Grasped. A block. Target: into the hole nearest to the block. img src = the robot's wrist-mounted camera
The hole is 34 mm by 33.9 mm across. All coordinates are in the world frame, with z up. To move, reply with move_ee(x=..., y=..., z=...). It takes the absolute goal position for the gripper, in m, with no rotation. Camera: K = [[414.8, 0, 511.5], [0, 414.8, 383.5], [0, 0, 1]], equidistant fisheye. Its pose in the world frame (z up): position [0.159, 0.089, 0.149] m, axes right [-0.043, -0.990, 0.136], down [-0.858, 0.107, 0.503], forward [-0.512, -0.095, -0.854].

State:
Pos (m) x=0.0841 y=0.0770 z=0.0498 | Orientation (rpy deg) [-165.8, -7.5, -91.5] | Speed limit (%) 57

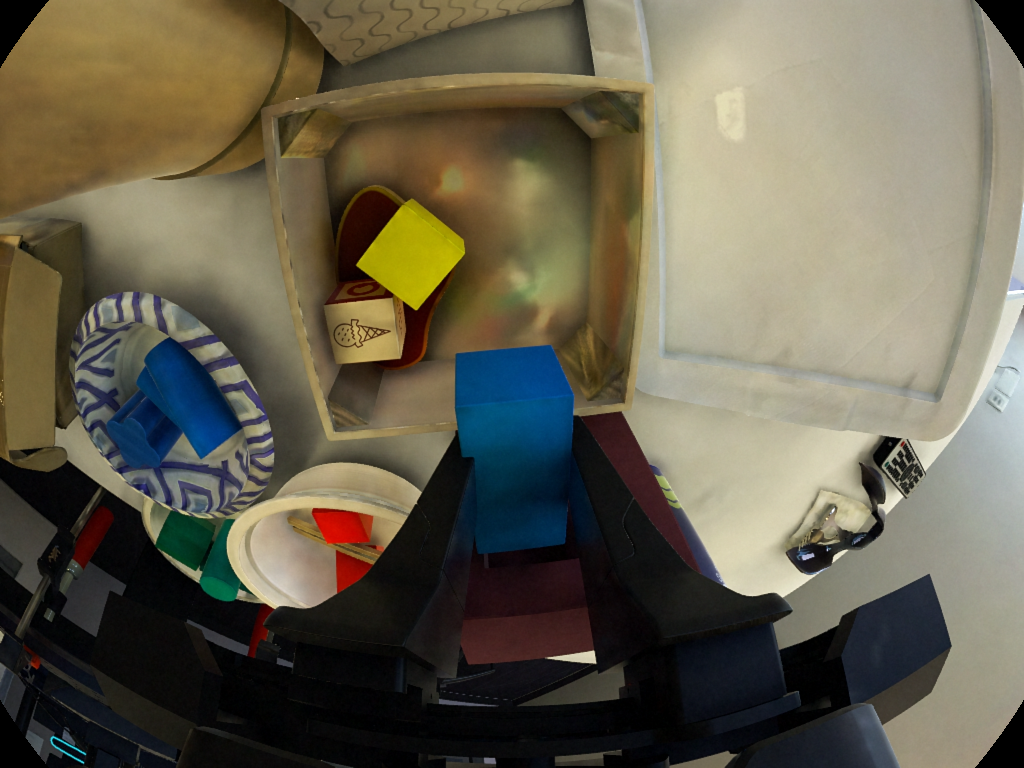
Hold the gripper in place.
move_ee(x=0.0841, y=0.0770, z=0.0498)
